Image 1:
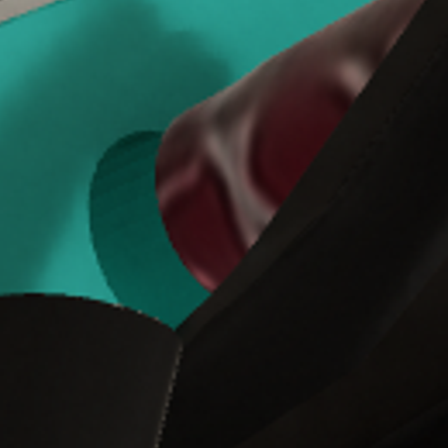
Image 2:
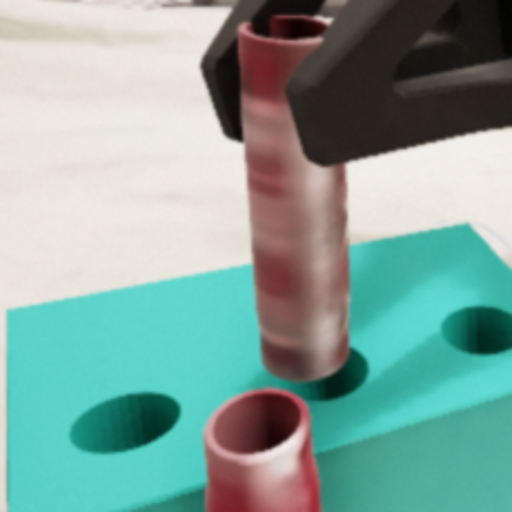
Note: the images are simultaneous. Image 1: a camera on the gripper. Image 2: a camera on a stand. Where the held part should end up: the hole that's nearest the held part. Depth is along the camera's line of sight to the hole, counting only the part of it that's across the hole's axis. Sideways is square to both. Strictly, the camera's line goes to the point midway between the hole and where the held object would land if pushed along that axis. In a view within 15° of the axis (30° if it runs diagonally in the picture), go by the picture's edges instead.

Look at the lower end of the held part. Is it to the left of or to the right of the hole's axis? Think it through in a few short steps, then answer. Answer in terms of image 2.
Leading end at [306, 356], hole at [322, 370]
Gap along the axis ≈ 3.9 mm
Pushed straight in, it lands at [307, 376]
Its miss has a component of 15.6 px to the left
Scale that way ≈ 6.48 px/mm
Offset = 15.6 / 6.48 = 2.4 mm
=> Left
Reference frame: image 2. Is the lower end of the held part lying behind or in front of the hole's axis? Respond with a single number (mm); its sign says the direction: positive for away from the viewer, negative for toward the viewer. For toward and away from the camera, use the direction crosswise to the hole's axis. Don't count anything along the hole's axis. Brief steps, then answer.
Image 2: leading end at [306, 356], hole at [322, 370]
Image 1: leading end at [229, 210], hole at [176, 242]
Let g be the gap along the axis, d the offset away from image 2's camera, and s the offset to the right in image 2
s ≈ -2.4 mm
In image 2 it looks 2.7 mm out along the axis: 0.83 g + 0.56 d = 2.7
In image 1 it looks -0.6 mm across the axis (down is positive): 0.99 d - 0.17 s = -0.6
Solving: g = 3.9 mm, d = -1.0 mm
=> -1.0
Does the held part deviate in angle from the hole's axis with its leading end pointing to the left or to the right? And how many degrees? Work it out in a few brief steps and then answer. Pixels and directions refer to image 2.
Leading end at [306, 356]
50 mm back along its center line: [291, 73]
If it were straight, that would be at [287, 70]
The difference has a component of 3.8 px to the right
At about 7.43 px/mm, that's 3.8 / 7.43 = 0.5 mm
Its back end leans asin(0.5 / 50) = 1° that way, so its leading end points to the left
=> Left, 1°
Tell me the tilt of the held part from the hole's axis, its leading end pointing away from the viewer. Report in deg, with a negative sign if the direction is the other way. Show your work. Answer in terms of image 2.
Leading end at [306, 356]
50 mm back along its center line: [291, 73]
If it were straight, that would be at [287, 70]
The difference has a component of 2.2 px toward the viewer
At about 2.04 px/mm, that's 2.2 / 2.04 = 1.1 mm
Its back end leans asin(1.1 / 50) = 1° that way, so its leading end points away from the viewer
=> 1
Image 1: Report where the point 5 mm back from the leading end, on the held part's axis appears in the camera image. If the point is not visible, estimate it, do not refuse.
[270, 191]
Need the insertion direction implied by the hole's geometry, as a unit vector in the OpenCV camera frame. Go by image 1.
[-0.59, 0.32, 0.74]
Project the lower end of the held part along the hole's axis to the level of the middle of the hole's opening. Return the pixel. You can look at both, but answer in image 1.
[198, 224]
